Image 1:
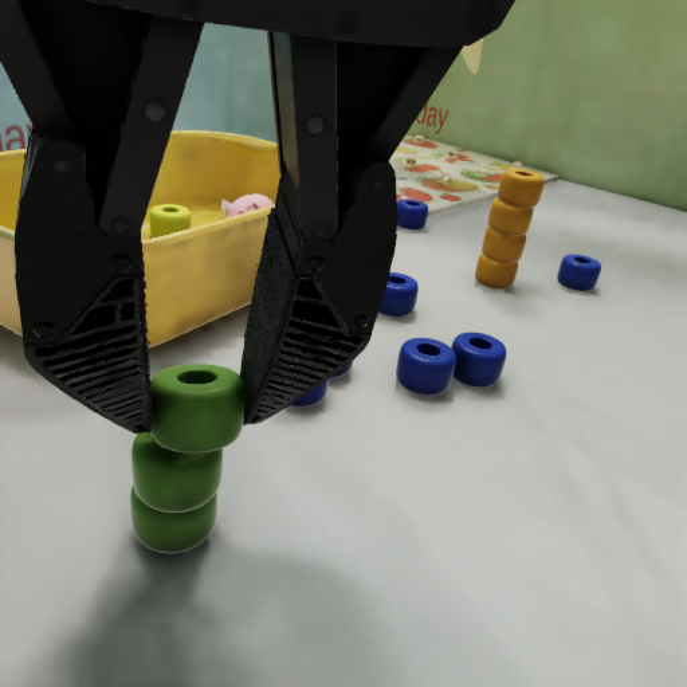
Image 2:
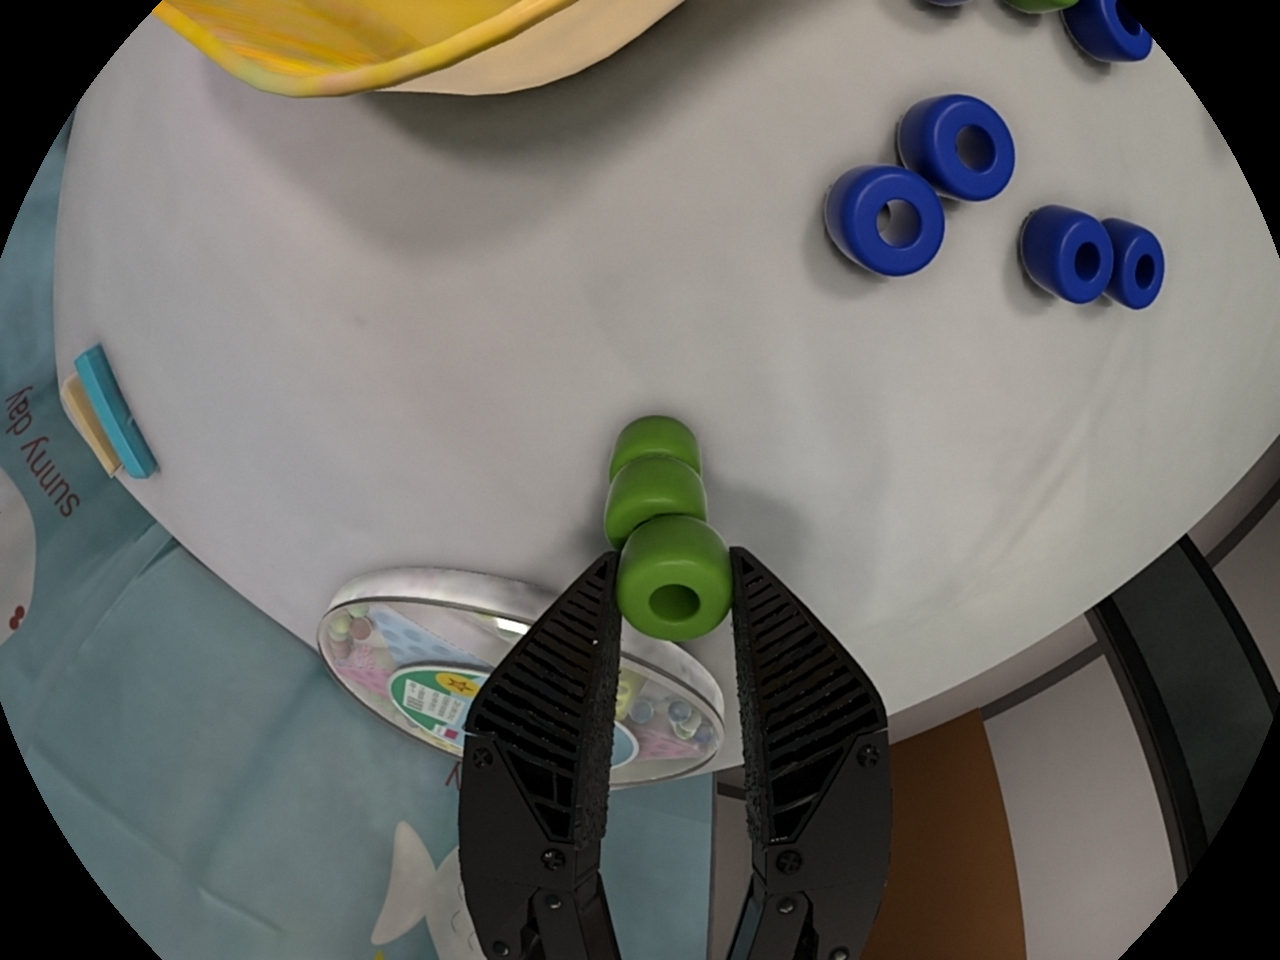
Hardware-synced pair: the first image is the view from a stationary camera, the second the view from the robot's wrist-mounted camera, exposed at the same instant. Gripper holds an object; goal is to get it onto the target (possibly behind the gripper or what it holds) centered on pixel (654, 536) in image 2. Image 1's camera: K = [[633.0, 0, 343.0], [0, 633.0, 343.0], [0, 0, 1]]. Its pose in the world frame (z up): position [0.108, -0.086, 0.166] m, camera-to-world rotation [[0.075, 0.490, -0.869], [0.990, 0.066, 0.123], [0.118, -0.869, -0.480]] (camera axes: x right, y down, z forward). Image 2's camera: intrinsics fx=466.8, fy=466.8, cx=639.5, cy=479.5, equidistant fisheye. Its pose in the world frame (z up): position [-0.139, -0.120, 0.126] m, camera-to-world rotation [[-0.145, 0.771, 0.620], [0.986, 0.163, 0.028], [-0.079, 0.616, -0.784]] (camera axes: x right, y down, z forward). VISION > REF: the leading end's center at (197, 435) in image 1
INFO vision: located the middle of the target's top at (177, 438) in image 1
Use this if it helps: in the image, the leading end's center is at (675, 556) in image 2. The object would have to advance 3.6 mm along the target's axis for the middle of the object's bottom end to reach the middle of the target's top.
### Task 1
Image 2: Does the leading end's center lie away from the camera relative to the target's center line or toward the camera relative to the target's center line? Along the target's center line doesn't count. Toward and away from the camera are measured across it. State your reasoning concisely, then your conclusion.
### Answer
Image 2: leading end at (675, 556), target at (654, 536)
Image 1: leading end at (197, 435), target at (177, 438)
Let g be the gap along the axis, d the offset away from image 2's camera, and s the offset to the right in image 2
s ≈ 5.7 mm
In image 2 it looks 4.7 mm out along the axis: 0.71 g + 0.71 d - 0.02 s = 4.7
In image 1 it looks 0.8 mm out along the axis: 0.79 g - 0.61 d - 0.01 s = 0.8
Solving: g = 3.6 mm, d = 3.2 mm
Final answer: away
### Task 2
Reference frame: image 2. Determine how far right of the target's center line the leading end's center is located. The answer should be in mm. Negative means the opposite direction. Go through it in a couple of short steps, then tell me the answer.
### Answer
Leading end at (675, 556), target at (654, 536)
Gap along the axis ≈ 3.6 mm
Pushed straight on, it lands at (675, 546)
Its miss has a component of 21.7 px right
Scale that way ≈ 3.79 px/mm
Offset = 21.7 / 3.79 = 5.7 mm
Final answer: 5.7
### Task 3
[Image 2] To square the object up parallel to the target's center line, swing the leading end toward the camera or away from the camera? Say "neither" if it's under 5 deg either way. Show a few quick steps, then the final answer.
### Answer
If it were straight, the object would be seen about 47° from end-on
It's seen about 36° from end-on
Its back end leans 47 - 36 = 11° toward the camera, so its leading end points away from the camera
Final answer: toward
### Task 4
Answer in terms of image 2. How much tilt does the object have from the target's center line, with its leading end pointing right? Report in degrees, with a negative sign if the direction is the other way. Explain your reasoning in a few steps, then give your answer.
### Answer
Leading end at (675, 556)
10 mm back along its center line: (675, 579)
If it were straight, that would be at (674, 585)
The difference has a component of 0.0 px left
At about 4.09 px/mm, that's 0.0 / 4.09 = 0.0 mm
Its back end leans asin(0.0 / 10) = 0° that way
Final answer: 0
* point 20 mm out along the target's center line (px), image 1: (177, 384)
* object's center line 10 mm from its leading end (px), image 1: (197, 405)
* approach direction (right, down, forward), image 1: [-0.12, 0.87, 0.48]
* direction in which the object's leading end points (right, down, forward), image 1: [-0.07, 0.95, 0.30]
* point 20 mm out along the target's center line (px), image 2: (649, 597)
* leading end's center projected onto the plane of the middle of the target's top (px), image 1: (196, 444)
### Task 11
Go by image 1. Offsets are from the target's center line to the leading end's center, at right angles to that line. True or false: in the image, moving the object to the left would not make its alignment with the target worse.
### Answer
True
